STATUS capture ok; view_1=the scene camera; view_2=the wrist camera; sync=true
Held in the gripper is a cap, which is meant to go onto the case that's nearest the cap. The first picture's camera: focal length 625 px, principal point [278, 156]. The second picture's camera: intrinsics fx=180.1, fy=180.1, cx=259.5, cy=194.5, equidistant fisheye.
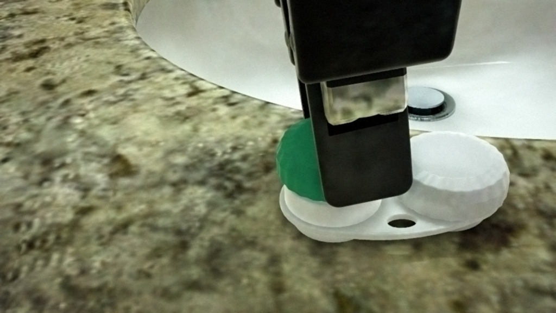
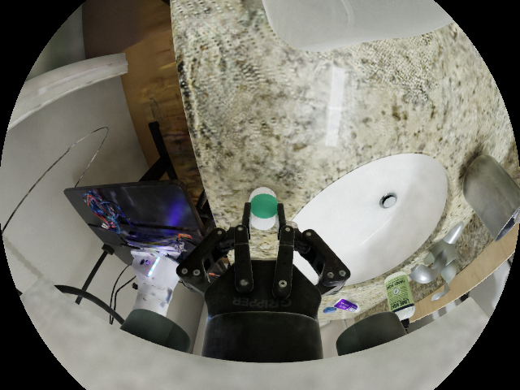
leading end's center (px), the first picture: [335, 167]
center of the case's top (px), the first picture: [332, 174]
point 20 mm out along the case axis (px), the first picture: [333, 111]
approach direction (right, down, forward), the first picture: [0.04, 0.82, 0.57]
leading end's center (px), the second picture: [264, 204]
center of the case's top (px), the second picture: [262, 203]
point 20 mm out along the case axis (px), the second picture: [261, 216]
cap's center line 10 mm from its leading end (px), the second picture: [263, 210]
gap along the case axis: 0.7 mm
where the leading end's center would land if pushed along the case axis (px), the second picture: [264, 203]
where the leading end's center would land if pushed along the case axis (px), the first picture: [335, 169]
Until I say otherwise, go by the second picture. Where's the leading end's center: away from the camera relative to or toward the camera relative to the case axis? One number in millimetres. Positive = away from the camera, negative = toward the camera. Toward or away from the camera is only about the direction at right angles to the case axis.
0.8
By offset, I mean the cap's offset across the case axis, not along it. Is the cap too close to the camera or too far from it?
Too far
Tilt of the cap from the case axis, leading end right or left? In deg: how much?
left, 1.0 deg
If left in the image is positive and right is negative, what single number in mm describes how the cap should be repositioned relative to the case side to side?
+2.1 mm
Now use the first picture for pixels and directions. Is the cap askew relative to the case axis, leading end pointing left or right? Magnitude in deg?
right, 1.3 deg
